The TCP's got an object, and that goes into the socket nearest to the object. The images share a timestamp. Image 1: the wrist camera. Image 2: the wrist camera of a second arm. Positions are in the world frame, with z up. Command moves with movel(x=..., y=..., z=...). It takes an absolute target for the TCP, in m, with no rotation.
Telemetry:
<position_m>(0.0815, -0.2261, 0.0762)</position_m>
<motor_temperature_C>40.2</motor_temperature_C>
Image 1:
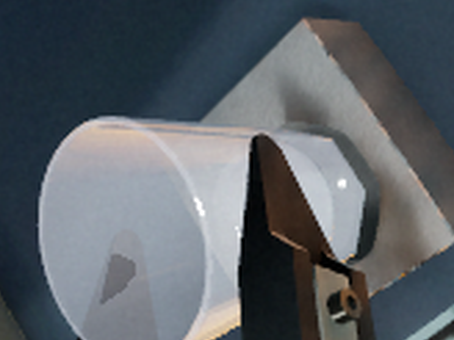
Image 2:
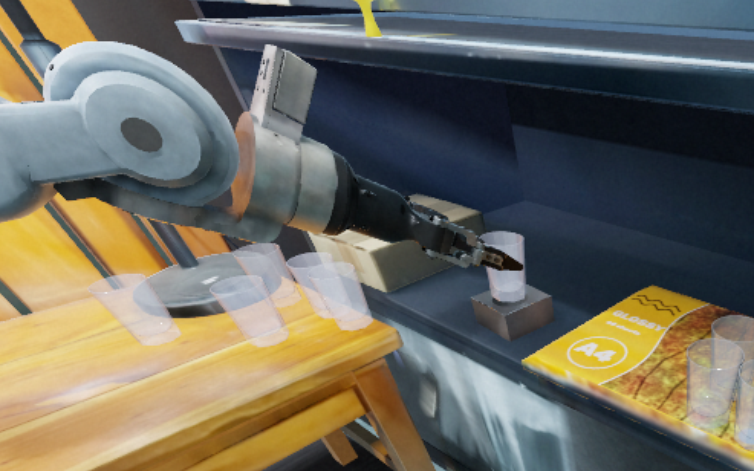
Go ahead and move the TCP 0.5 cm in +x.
movel(x=0.0865, y=-0.2261, z=0.0762)
